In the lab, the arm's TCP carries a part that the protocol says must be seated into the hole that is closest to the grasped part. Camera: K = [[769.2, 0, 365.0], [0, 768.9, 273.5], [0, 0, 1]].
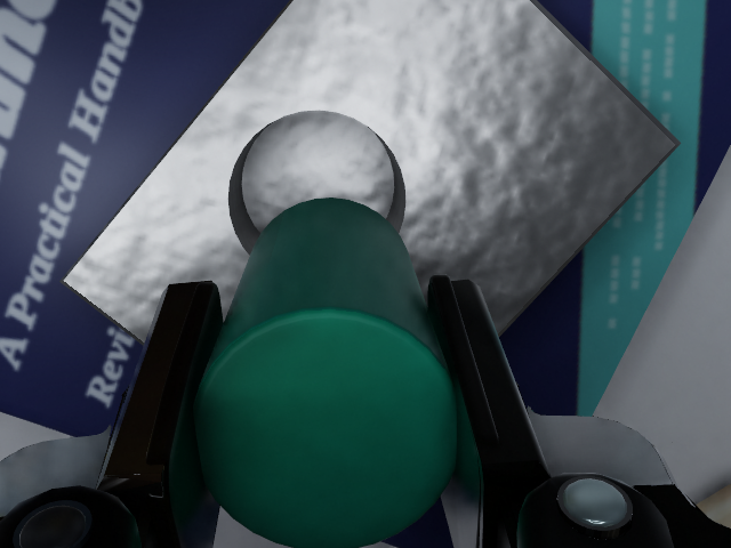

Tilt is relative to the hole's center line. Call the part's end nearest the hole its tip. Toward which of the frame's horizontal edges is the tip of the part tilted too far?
Toward the top edge
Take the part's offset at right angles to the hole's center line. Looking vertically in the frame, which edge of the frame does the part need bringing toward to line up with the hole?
The top edge
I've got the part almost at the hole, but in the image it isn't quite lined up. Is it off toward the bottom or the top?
bottom
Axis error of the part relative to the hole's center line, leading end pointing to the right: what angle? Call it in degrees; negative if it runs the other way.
1
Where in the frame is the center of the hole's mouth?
[317, 200]
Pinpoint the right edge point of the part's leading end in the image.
[411, 276]
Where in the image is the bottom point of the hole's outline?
[318, 287]
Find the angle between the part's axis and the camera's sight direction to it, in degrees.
17
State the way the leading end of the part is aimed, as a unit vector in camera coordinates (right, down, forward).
[-0.04, -0.29, 0.96]
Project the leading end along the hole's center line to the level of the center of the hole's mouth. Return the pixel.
[330, 275]
